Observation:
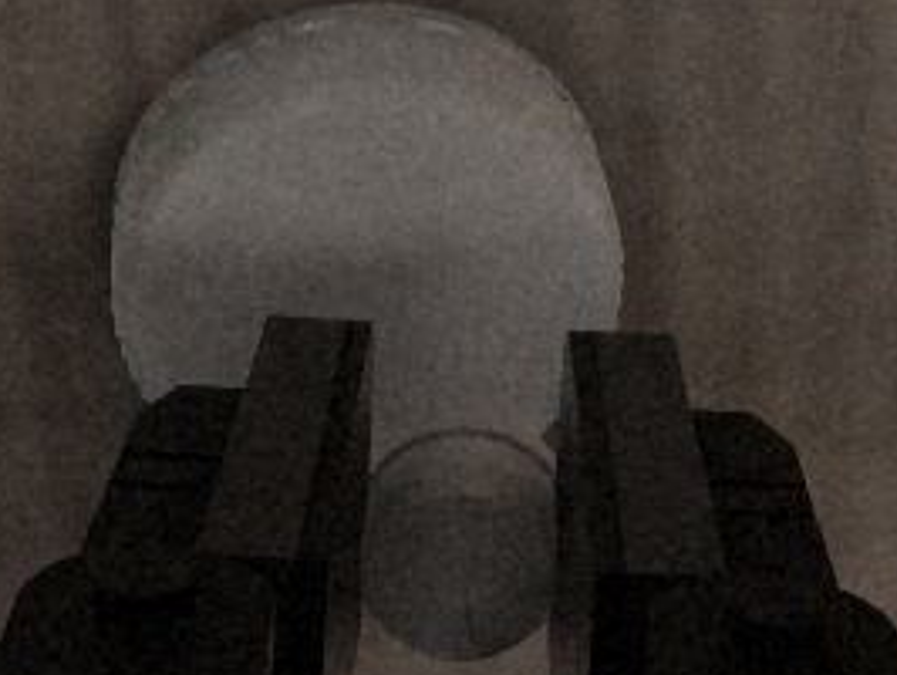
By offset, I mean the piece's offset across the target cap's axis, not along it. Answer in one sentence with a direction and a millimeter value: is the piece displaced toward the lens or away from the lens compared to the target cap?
It is displaced 2.7 mm away from the lens.
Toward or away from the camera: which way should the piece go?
Toward the camera
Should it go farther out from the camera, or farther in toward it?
Farther in toward the camera, 2.7 mm.
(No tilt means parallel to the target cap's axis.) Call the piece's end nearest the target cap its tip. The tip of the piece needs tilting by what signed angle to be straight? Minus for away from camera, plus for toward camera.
+12°
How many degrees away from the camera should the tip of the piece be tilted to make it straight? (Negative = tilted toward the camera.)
-12°
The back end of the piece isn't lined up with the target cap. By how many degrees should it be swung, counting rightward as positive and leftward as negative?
+7°
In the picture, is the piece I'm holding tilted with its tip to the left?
No
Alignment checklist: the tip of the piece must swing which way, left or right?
left
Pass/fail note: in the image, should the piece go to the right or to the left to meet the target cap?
To the left
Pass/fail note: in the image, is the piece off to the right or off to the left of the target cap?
Off to the right
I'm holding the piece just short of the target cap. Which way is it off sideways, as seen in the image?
Right.
